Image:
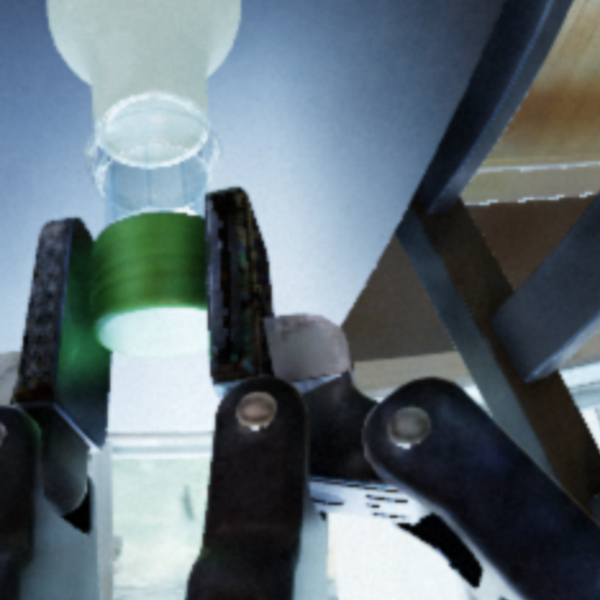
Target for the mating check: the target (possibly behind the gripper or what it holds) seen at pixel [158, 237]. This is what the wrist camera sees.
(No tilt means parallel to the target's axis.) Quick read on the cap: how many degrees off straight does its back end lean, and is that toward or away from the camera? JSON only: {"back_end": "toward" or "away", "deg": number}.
{"back_end": "away", "deg": 4}
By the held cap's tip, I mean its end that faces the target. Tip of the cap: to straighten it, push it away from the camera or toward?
Away
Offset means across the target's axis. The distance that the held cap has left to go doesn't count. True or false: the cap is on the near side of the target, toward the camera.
True
